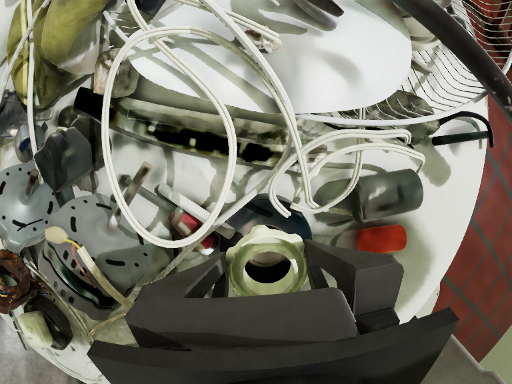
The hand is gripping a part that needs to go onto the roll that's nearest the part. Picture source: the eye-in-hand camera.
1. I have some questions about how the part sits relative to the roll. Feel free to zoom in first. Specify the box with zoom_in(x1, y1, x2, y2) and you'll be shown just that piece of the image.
zoom_in(170, 140, 370, 340)
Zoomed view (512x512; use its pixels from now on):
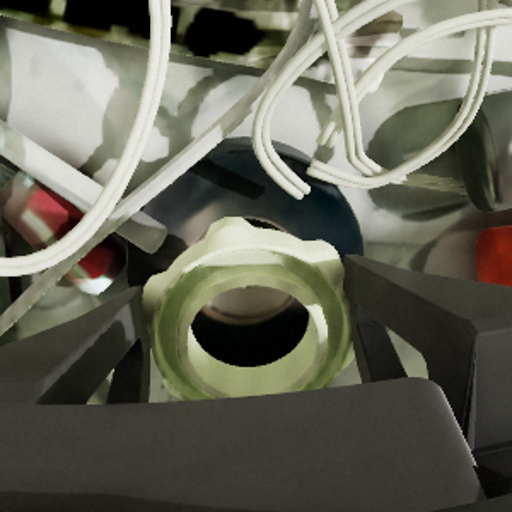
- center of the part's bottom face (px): (249, 316)
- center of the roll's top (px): (246, 269)
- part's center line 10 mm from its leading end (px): (251, 335)
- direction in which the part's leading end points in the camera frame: [0.00, -0.20, 0.98]
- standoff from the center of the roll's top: 43 mm
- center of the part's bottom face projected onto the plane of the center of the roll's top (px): (244, 253)
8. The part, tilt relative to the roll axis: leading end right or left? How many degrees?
0 degrees
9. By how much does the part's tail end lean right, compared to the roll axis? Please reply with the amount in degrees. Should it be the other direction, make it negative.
0
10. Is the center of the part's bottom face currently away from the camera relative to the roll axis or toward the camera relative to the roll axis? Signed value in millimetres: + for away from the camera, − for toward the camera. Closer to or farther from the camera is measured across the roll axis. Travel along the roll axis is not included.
-5
